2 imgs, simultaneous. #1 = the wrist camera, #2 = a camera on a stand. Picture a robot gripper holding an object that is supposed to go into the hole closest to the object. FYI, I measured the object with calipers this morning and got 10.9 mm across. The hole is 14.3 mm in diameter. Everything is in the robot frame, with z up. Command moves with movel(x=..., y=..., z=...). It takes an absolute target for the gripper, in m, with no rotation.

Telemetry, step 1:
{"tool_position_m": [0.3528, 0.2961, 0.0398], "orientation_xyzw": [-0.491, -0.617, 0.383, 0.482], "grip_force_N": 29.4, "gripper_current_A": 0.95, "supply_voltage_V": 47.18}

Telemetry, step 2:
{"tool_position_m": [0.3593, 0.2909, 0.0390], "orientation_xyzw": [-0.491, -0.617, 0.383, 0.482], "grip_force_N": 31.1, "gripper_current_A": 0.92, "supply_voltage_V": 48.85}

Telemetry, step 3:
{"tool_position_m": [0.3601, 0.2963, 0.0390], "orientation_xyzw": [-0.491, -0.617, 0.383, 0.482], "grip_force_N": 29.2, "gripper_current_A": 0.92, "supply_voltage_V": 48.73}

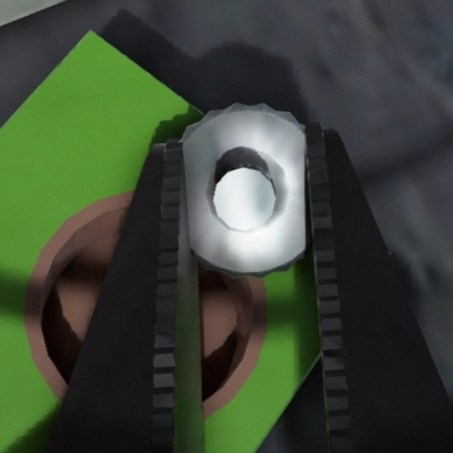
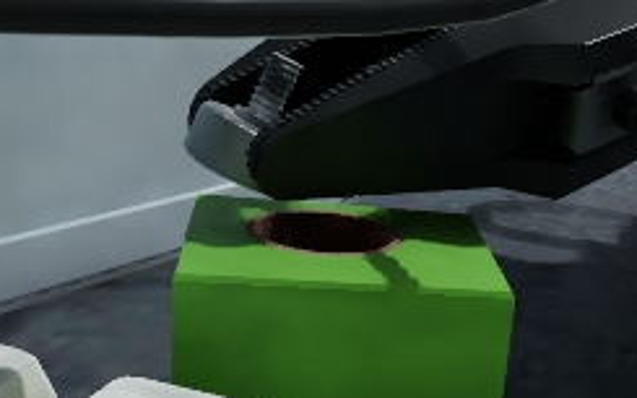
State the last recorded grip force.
29.2 N
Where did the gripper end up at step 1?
[0.3528, 0.2961, 0.0398]
